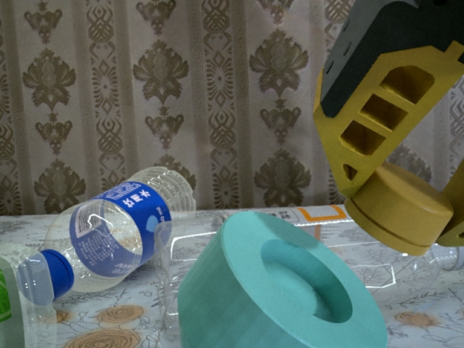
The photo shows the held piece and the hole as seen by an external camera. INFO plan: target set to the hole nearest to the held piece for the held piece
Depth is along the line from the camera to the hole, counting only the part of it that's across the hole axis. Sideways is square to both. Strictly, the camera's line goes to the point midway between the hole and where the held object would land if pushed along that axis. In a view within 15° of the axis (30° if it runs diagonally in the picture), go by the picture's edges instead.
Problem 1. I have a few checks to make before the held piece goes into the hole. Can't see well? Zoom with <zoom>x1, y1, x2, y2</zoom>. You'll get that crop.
<zoom>190, 98, 440, 348</zoom>
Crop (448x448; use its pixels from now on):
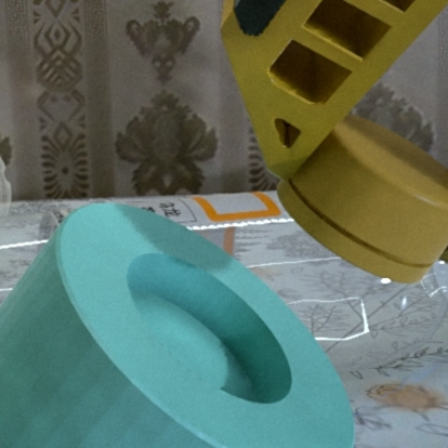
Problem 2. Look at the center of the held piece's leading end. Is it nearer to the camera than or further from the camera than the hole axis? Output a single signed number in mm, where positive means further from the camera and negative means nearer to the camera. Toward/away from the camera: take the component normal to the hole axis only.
+12.9
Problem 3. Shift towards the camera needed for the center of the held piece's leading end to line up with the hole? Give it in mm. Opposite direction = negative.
+12.9
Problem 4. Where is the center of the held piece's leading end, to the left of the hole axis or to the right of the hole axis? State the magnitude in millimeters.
right, 7.5 mm
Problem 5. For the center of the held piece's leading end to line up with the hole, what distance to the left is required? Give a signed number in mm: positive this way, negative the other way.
+7.5
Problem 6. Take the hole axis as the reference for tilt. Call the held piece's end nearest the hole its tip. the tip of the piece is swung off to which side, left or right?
right
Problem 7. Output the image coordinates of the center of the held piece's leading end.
[349, 230]
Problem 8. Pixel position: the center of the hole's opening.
[210, 324]
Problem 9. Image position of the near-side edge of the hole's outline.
[177, 358]
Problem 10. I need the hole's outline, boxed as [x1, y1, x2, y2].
[126, 253, 291, 403]
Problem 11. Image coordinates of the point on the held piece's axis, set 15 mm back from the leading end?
[395, 161]
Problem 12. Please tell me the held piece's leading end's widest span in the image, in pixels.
172 px
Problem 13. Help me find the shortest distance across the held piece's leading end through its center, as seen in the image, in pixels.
53 px
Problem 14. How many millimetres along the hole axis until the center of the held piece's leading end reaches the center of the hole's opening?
25.9 mm
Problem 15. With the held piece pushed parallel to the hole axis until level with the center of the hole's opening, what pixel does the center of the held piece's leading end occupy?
[261, 329]
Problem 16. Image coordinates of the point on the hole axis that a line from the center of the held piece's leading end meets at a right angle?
[300, 218]
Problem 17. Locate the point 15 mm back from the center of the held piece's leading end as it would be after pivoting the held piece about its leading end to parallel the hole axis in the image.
[404, 167]
